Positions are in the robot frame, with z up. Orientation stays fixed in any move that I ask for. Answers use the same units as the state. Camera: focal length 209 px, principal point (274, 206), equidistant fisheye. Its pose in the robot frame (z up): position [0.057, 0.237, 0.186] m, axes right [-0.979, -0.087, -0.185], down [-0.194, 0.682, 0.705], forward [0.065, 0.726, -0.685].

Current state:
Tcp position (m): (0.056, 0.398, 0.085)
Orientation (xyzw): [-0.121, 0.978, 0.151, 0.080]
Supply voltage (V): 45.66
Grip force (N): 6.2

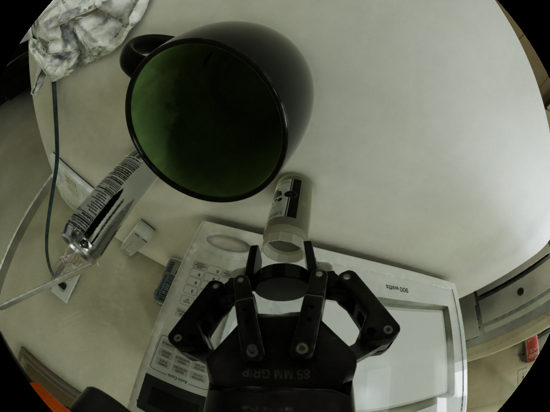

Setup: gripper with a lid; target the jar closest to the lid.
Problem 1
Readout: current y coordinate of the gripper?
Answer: 0.398 m

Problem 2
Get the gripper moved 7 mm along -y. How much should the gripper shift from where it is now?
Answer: (0.000, -0.007, 0.000)
